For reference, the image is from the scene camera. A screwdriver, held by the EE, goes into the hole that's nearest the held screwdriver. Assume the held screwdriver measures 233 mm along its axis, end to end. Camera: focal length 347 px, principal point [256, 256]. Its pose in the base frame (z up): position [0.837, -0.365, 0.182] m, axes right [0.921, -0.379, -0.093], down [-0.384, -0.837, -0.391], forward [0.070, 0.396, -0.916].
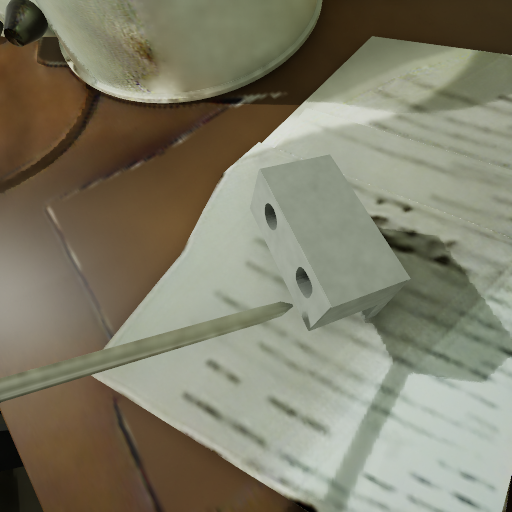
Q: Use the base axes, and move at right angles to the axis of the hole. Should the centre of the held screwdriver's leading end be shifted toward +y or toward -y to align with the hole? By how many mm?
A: +y, 4.4 mm
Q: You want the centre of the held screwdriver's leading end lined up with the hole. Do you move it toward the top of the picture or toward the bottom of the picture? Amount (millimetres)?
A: up, 6.4 mm
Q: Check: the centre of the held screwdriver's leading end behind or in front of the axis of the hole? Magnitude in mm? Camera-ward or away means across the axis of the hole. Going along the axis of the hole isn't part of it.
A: behind, 6.3 mm
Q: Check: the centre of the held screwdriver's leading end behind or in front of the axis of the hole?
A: behind
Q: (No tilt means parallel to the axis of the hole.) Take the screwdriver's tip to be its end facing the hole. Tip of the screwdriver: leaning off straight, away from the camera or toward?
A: Away
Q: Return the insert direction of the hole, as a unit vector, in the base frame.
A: [0.96, 0.00, -0.27]
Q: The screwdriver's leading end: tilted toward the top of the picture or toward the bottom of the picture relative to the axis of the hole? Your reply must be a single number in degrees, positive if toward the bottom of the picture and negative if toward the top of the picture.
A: 3
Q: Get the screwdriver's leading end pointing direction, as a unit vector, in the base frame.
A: [0.89, 0.00, -0.45]
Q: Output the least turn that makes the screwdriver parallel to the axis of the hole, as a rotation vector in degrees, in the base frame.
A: [0, -11, 0]
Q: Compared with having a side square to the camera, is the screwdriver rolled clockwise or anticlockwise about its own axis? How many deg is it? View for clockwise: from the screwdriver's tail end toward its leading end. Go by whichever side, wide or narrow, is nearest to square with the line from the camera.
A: Unclear from this view: somewhere between 4 degrees anticlockwise and 36 degrees anticlockwise. I'd look again from closer, or from another side.
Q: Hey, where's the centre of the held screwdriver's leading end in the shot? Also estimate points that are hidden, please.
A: [292, 305]
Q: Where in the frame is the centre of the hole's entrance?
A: [303, 282]
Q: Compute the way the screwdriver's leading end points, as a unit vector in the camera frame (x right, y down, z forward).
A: [0.86, -0.17, 0.47]
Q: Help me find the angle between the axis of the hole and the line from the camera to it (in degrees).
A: 66 degrees
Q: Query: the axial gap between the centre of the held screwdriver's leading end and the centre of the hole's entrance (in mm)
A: 4.4 mm
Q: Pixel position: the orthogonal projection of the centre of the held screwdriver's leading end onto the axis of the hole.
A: [292, 286]
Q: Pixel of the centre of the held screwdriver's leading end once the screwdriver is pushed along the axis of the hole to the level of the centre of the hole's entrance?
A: [303, 301]
